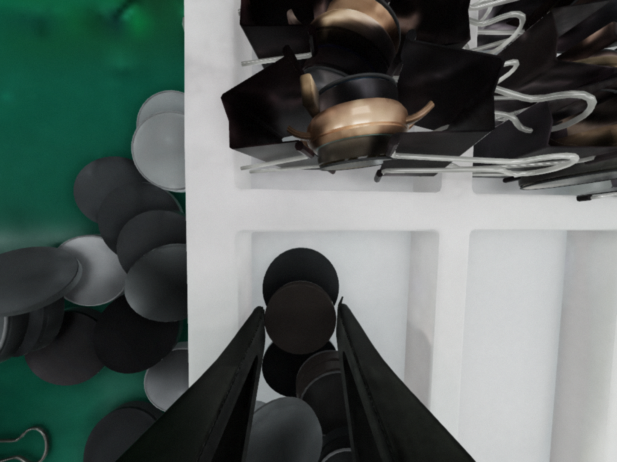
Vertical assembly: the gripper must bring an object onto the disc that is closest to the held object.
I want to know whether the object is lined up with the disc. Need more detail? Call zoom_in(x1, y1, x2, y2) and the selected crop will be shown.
zoom_in(200, 200, 430, 430)
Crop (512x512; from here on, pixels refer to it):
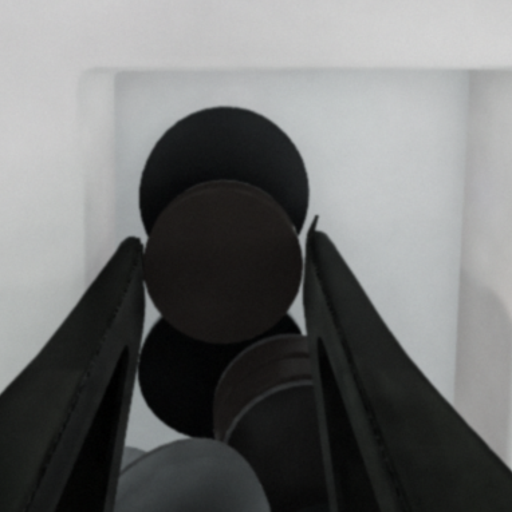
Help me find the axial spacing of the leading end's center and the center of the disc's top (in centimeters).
0.23 cm
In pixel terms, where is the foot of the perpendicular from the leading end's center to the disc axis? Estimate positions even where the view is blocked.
[227, 199]
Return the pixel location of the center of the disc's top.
[226, 196]
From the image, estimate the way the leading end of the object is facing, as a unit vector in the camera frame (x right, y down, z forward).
[-0.01, -0.05, 1.00]
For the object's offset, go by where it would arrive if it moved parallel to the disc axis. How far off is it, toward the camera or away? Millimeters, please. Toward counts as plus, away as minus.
-12.1 mm
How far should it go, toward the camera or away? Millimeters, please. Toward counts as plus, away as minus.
+12.1 mm
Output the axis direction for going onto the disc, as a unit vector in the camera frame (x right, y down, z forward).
[-0.10, -0.05, 0.99]
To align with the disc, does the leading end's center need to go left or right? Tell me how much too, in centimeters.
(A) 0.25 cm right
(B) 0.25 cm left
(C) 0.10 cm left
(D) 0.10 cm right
A
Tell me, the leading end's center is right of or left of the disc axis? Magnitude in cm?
Left, 0.25 cm
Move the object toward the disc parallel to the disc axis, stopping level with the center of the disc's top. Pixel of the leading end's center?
[223, 247]
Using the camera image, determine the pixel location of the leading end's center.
[224, 252]
